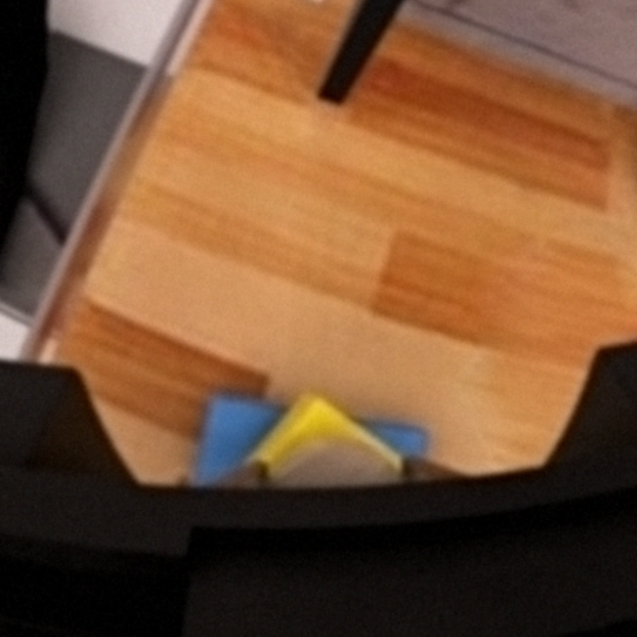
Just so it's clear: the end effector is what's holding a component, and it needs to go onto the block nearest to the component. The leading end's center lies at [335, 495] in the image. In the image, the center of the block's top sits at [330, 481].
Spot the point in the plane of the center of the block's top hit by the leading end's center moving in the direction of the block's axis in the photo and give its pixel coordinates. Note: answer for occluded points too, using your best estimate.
[332, 491]
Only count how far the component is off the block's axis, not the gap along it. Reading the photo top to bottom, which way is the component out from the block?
Toward the bottom
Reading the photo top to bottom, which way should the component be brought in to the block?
Toward the top
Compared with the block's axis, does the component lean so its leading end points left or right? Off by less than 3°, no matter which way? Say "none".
Right
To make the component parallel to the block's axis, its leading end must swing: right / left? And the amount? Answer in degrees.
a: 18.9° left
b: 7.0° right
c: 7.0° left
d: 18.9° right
c
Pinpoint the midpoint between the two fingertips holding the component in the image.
[329, 473]
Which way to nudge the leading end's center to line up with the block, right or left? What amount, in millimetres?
0 mm
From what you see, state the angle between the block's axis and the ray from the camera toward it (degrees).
11.2°
